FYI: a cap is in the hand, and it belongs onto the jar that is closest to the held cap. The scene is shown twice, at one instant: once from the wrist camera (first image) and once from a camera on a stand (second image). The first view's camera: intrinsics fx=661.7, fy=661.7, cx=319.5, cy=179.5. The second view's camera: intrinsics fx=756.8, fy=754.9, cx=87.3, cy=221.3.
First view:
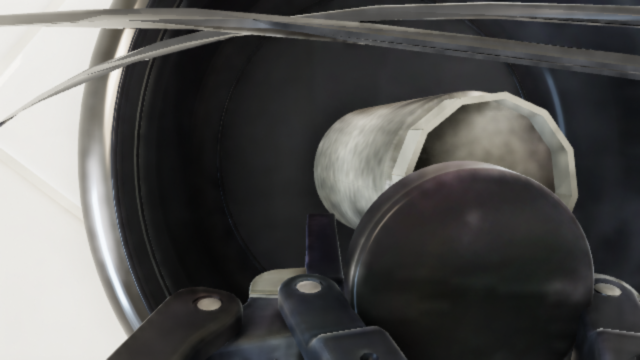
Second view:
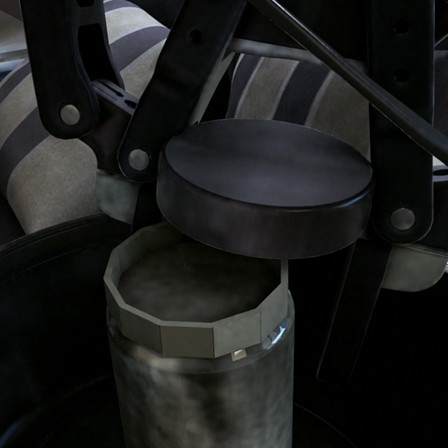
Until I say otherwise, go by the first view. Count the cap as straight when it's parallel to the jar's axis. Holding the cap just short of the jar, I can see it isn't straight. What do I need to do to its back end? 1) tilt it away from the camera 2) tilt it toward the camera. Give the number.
1
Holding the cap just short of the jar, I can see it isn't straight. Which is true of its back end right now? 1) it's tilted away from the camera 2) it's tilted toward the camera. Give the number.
2
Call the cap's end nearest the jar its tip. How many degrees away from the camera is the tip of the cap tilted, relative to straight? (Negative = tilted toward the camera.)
5°
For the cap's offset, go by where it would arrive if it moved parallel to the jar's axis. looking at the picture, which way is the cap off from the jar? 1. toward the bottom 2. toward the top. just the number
1
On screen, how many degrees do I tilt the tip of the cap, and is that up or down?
7°, down
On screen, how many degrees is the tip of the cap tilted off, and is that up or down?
7°, up
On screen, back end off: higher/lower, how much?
Lower, 7°
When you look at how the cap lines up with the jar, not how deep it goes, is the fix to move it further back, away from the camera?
Yes
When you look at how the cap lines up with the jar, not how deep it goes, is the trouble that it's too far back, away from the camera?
No
